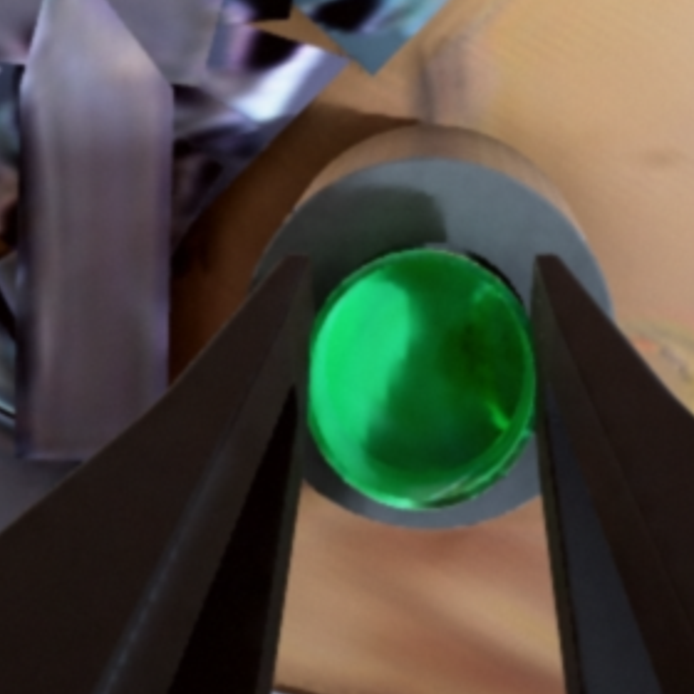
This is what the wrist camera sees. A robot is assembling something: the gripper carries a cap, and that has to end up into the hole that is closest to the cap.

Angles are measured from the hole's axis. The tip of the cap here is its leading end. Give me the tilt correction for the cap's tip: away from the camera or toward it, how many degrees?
Toward the camera, 15.0°

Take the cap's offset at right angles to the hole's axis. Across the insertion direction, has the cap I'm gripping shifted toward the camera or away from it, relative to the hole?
It has shifted toward the camera.

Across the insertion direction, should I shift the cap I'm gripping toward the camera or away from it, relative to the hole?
I should shift it away from the camera.

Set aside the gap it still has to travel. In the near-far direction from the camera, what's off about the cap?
It's too near the camera.
